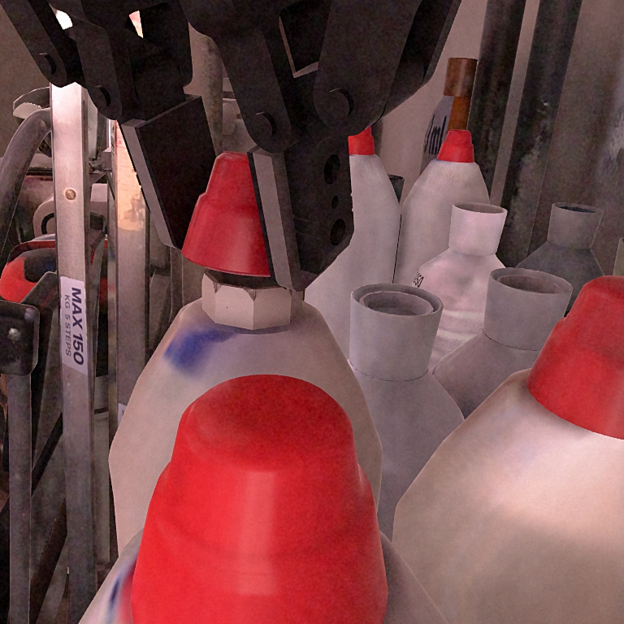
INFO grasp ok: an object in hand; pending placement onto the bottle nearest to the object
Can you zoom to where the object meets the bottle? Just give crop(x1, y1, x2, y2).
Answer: crop(140, 150, 340, 350)
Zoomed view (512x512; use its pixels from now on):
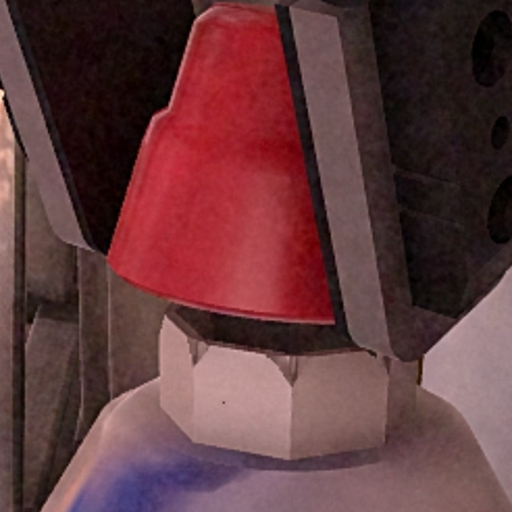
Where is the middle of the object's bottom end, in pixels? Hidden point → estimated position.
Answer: (272,281)
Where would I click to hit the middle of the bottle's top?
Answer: (291,313)
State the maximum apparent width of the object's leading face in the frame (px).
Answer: 327
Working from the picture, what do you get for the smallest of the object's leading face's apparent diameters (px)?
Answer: 75
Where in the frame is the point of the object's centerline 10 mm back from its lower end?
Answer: (281,189)
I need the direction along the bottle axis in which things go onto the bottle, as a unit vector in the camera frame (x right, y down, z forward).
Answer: [-0.07, 0.92, 0.38]
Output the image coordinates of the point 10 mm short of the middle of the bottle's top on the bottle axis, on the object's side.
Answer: (294,225)
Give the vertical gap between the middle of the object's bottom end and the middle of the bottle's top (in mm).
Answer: 4.5
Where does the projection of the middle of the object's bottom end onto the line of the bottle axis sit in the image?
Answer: (292,273)
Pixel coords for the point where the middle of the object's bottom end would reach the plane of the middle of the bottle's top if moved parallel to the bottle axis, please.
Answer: (271,321)
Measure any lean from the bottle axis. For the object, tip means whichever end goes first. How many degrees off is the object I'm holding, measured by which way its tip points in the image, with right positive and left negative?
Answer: -4°
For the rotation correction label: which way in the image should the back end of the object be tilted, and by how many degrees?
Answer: Left, 4°
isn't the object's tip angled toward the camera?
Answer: yes
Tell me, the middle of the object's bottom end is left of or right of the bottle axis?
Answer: left
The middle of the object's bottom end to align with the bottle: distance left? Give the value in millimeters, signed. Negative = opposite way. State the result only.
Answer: -2.2
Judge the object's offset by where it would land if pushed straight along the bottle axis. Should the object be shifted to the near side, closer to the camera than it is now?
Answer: No
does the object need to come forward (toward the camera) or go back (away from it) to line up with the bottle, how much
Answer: back, 3.1 mm
